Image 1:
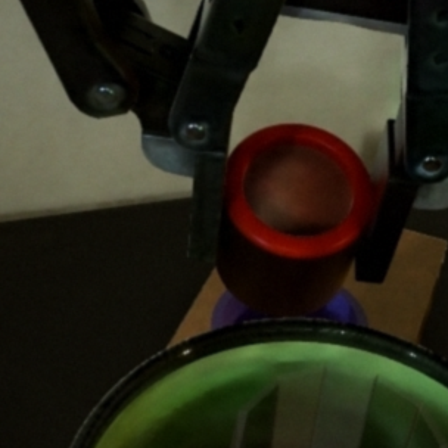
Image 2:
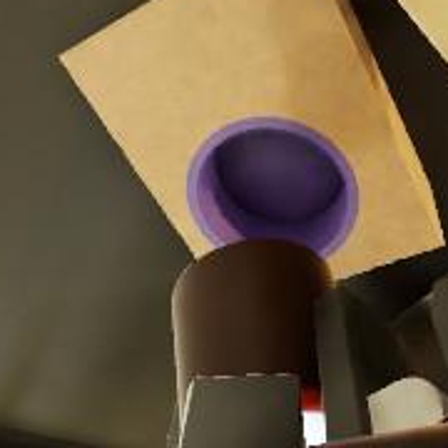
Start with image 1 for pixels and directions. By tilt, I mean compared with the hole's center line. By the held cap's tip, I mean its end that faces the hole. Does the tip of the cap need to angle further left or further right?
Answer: Further right

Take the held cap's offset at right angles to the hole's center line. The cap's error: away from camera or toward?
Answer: Toward the camera.

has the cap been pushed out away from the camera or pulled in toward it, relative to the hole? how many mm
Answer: pulled in toward the camera, 5.8 mm

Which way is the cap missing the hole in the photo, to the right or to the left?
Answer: It's missing it to the left.

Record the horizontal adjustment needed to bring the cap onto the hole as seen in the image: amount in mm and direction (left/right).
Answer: 4.6 mm right

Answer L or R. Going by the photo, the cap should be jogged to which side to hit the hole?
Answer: R

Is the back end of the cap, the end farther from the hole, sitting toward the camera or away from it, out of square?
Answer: Toward the camera
